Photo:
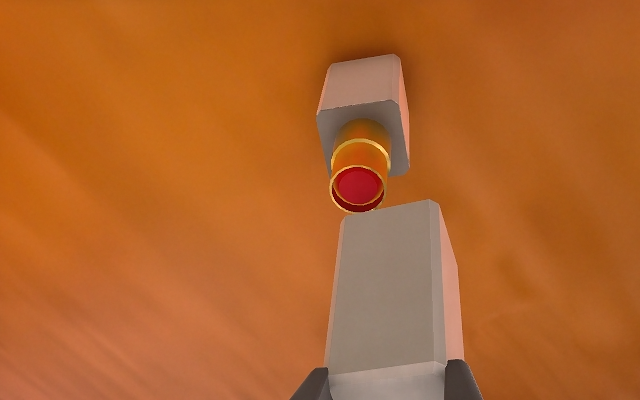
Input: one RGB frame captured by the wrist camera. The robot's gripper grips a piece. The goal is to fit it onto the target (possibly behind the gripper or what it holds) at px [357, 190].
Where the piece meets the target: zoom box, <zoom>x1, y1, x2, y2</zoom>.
<zoom>210, 70, 540, 400</zoom>
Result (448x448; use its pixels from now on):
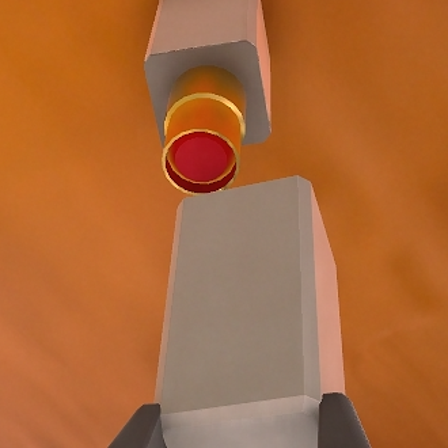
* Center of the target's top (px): [200, 163]
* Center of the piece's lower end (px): [257, 237]
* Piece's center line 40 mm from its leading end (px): [253, 443]
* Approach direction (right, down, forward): [0.10, -0.52, 0.85]
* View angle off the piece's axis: 41°
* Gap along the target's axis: 12.7 mm
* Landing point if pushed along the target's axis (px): [258, 195]
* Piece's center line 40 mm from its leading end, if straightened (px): [255, 419]
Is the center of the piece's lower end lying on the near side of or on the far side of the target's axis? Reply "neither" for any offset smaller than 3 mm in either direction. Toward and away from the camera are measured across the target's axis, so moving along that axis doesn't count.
Far side
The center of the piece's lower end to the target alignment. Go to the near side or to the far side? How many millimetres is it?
Near side, 5.7 mm
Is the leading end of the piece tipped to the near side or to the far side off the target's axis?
Near side
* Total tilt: 6°
